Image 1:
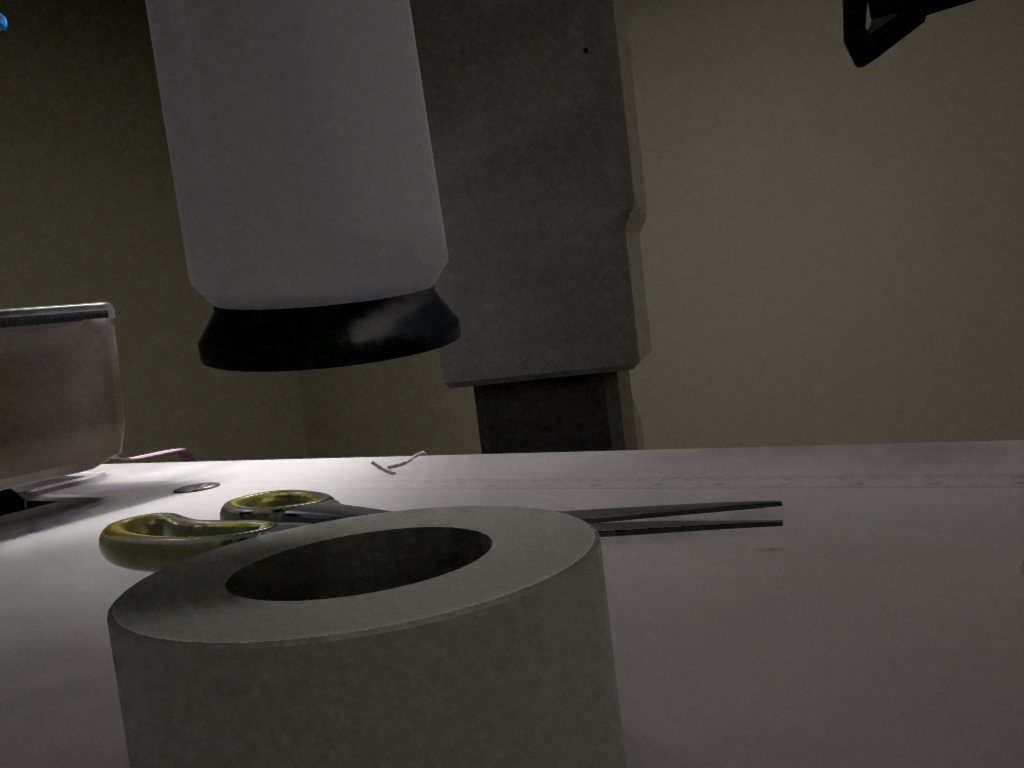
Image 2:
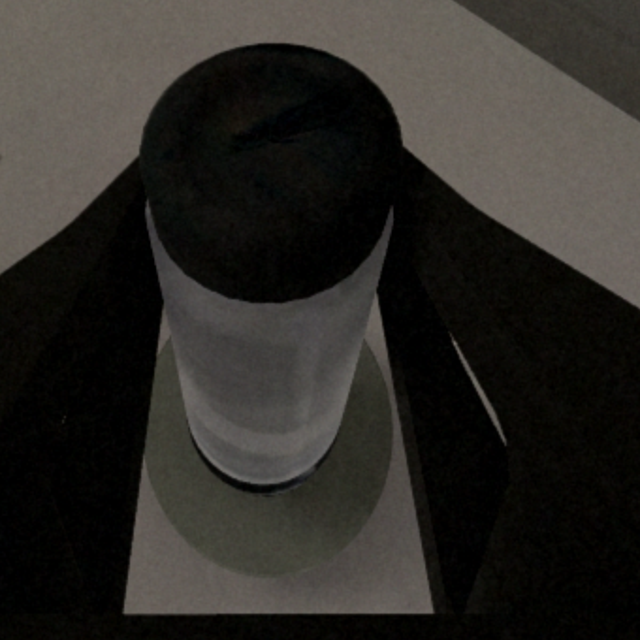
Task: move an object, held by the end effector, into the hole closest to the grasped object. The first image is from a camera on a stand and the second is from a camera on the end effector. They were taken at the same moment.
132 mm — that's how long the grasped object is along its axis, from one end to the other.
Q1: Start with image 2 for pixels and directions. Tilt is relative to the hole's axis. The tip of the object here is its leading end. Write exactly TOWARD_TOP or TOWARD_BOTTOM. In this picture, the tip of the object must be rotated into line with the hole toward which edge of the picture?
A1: TOWARD_TOP
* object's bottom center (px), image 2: (264, 401)
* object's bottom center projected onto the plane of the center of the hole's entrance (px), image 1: (362, 559)
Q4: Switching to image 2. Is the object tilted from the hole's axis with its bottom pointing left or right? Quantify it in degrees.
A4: right, 1°
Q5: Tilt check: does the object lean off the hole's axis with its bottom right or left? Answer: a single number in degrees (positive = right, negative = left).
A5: 1
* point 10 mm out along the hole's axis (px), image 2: (265, 410)
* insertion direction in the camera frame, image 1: [0.12, 0.99, 0.08]
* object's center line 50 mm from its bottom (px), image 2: (256, 341)
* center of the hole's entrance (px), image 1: (361, 559)
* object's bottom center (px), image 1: (333, 345)
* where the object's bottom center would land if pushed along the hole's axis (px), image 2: (265, 414)
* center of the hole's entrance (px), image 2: (266, 413)
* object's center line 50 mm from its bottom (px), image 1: (299, 36)
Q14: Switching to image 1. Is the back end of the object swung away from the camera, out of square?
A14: No
